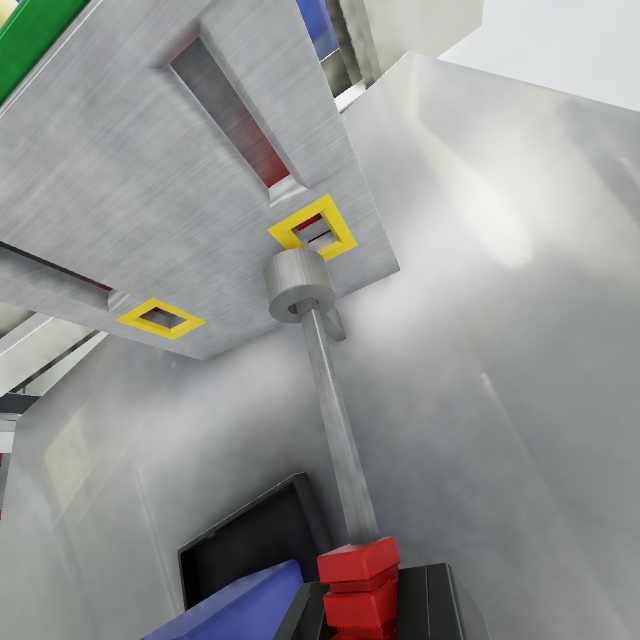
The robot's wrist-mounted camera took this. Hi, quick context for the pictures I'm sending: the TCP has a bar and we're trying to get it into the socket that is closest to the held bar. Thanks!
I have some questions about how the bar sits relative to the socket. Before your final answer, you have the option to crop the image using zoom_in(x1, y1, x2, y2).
zoom_in(230, 260, 340, 370)
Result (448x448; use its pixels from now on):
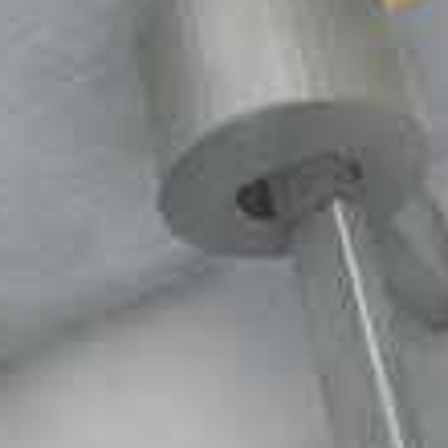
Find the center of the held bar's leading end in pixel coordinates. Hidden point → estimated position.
(323, 220)
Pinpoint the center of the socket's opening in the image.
(297, 187)
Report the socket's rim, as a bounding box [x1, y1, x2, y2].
[233, 150, 361, 221]
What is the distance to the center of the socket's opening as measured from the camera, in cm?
13.3 cm
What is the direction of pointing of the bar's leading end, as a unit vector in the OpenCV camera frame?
[-0.22, -0.80, 0.56]
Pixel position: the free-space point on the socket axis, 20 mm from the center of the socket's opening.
(333, 336)
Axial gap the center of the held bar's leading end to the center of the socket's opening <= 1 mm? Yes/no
no
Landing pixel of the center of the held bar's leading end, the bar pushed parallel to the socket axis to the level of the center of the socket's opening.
(313, 182)
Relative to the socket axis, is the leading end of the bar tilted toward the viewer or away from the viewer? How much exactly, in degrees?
away, 5.6°
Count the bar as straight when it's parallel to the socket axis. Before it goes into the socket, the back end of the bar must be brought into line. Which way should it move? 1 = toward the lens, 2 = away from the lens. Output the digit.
2
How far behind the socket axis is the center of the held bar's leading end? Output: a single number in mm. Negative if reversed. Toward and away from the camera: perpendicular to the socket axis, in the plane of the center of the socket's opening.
-0.2
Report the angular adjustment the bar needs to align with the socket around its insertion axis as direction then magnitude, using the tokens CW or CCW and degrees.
CW 22.1
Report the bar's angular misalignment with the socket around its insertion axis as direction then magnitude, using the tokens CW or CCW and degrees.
CCW 22.1
